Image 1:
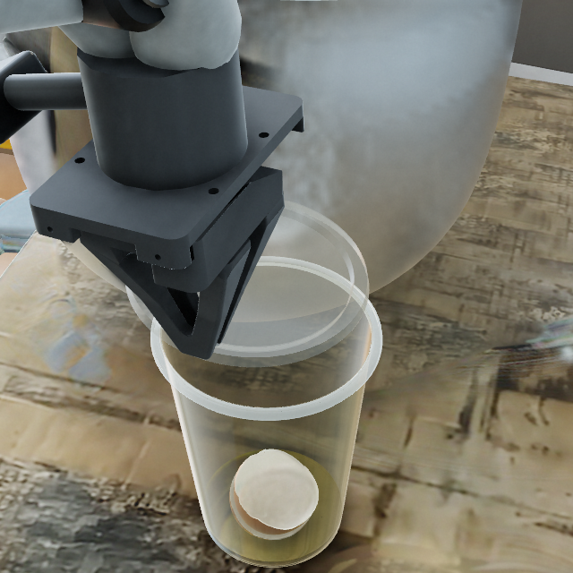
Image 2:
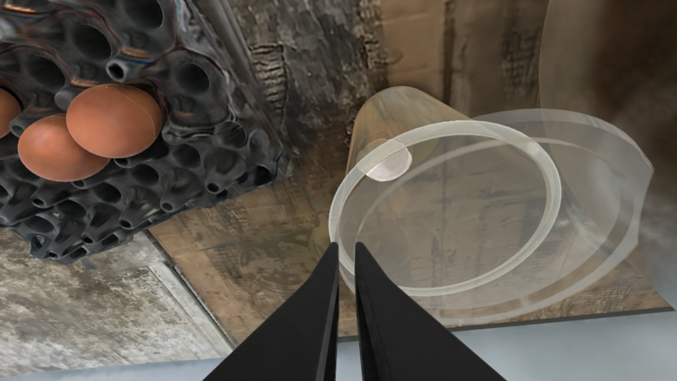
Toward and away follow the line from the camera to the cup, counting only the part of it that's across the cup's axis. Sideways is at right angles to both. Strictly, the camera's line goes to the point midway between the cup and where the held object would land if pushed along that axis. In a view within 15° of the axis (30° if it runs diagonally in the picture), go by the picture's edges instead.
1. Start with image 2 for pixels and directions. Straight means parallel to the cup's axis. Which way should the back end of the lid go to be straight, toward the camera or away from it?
Toward the camera, by 3°.
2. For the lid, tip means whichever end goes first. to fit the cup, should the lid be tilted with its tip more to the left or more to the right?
left
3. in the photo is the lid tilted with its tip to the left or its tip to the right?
right
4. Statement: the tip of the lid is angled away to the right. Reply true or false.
true
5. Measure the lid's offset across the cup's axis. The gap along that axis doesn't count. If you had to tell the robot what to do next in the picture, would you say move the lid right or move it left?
I'd say move it left.
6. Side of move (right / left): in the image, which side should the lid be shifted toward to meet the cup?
Left
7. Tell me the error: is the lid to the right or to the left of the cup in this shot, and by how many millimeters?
To the right, 11.0 millimeters
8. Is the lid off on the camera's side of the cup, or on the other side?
the camera's side
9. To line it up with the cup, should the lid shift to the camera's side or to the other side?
the other side
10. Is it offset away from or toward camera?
Toward
